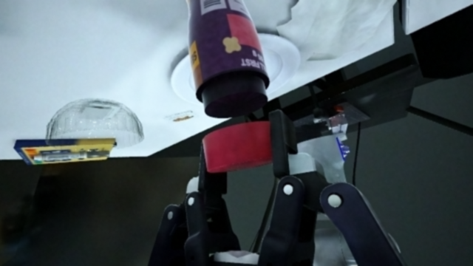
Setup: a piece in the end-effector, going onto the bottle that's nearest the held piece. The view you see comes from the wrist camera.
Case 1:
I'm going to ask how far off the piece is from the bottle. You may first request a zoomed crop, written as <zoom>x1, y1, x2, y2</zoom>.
<zoom>160, 70, 300, 210</zoom>
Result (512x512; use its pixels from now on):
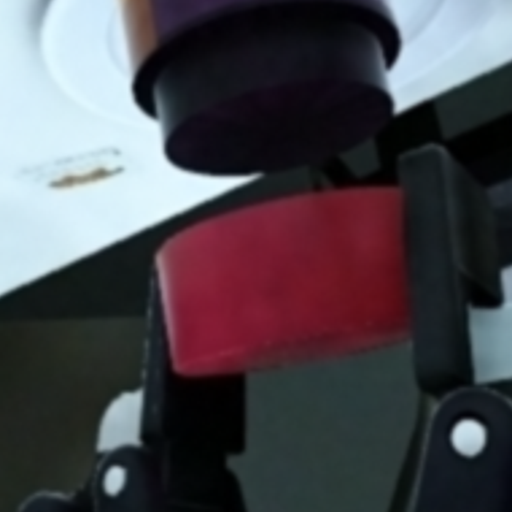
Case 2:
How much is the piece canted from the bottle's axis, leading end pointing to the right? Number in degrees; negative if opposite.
1
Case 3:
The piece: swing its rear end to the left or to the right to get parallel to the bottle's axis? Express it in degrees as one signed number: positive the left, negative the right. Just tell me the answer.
-1
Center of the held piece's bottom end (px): (298, 235)
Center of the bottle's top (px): (280, 134)
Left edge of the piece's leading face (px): (160, 262)
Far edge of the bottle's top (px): (287, 170)
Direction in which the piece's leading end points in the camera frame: [-0.18, -0.95, 0.24]
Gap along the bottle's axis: 18.7 mm
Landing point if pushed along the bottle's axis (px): (278, 135)
